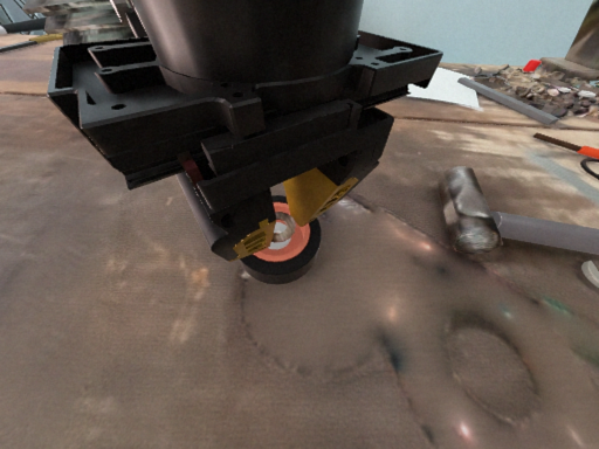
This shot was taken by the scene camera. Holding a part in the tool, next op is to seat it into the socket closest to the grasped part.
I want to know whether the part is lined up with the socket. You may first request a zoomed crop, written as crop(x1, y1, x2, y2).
crop(210, 180, 340, 310)
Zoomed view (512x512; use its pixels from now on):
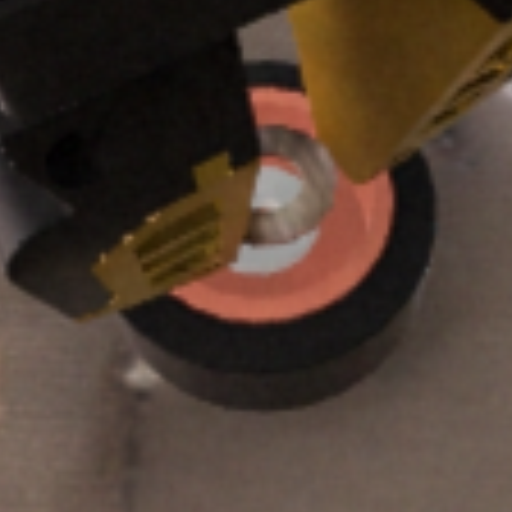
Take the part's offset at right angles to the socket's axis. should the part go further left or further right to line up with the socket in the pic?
further left
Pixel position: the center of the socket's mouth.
[261, 191]
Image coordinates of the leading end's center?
[268, 186]
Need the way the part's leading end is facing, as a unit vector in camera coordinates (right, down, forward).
[-0.03, 0.57, 0.82]
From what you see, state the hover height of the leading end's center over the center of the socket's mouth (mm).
3.6
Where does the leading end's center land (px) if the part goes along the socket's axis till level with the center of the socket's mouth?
[269, 197]
